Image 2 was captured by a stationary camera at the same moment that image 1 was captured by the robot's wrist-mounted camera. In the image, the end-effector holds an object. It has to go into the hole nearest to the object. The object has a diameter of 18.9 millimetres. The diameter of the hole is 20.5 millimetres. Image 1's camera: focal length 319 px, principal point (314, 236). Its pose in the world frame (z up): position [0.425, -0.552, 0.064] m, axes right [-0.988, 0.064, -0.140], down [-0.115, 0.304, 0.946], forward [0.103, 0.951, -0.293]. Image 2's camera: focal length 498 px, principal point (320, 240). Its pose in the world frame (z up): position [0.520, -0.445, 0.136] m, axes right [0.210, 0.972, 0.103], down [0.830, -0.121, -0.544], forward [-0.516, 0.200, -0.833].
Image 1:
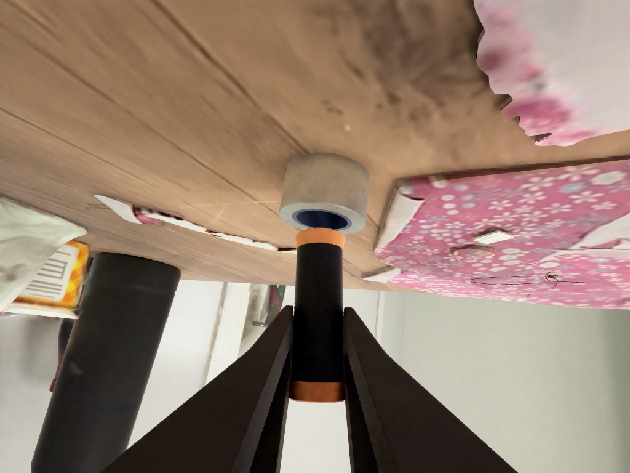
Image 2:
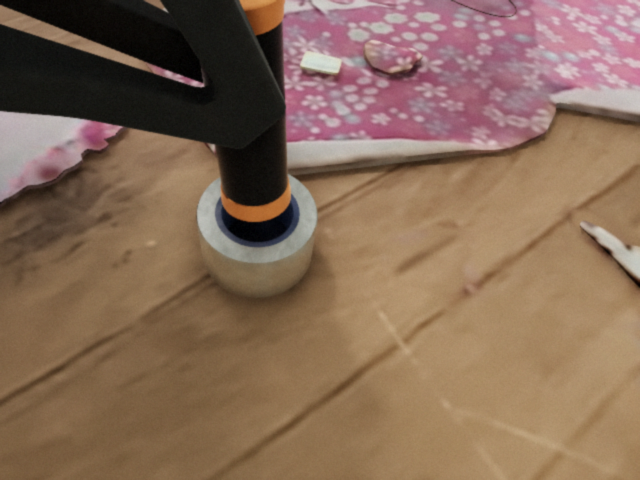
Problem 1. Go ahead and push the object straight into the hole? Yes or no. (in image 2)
No. Swing the object's tail end 4° right and 6° towards the camera, pivoting on its leading end. Then guide it straight in.
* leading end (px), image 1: (319, 236)
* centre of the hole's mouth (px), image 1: (321, 220)
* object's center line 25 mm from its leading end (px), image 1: (318, 300)
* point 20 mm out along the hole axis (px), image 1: (314, 270)
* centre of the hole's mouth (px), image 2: (257, 211)
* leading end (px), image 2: (256, 197)
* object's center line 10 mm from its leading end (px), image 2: (253, 170)
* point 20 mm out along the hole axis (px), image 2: (257, 165)
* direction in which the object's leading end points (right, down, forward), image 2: [-0.03, 0.63, 0.77]
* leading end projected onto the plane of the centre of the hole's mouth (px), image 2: (256, 211)
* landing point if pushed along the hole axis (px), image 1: (322, 220)
